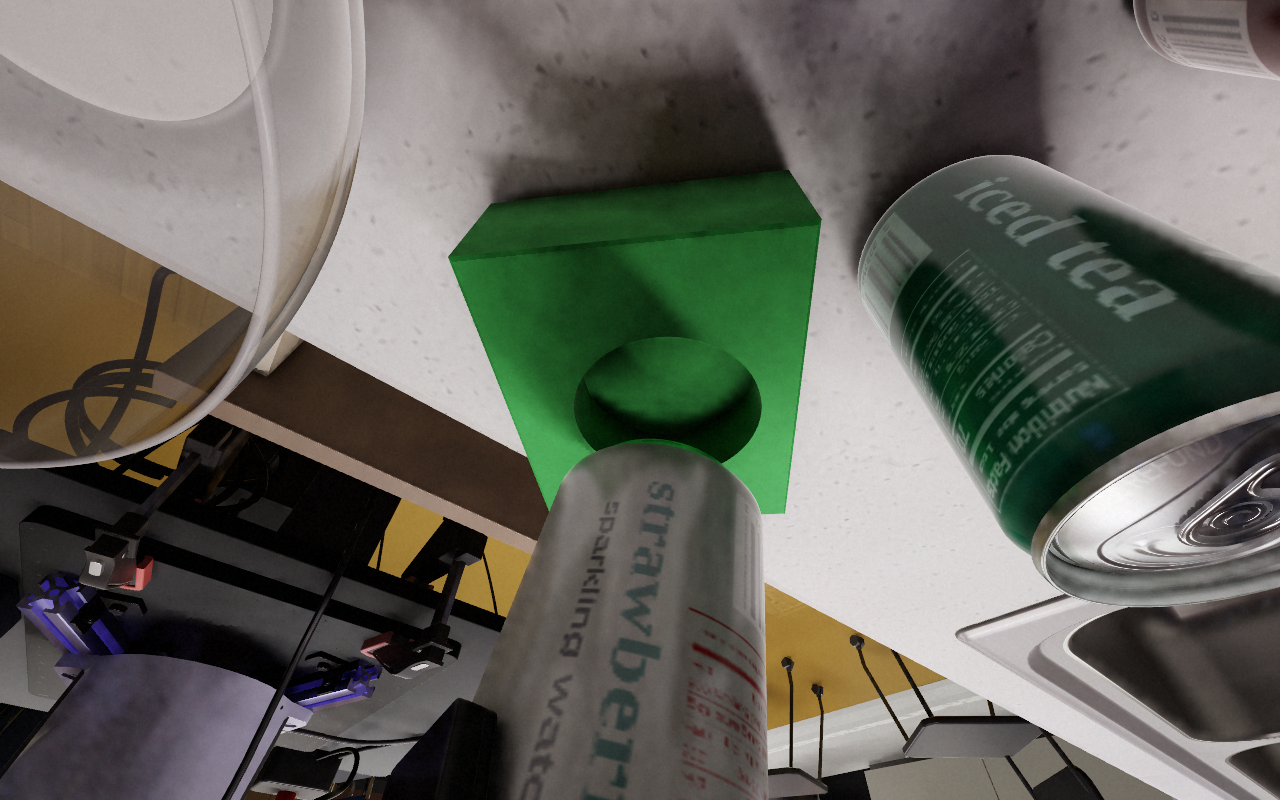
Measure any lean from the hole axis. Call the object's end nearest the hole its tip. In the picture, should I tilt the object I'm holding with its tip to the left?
Yes
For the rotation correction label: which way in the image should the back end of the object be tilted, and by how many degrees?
Right, 7.9°
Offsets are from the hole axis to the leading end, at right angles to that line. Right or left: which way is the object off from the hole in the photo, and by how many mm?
Left, 1 mm
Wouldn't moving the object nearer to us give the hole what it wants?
Yes
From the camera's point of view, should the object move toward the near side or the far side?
Toward the near side.
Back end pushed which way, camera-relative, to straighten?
Away from the camera.
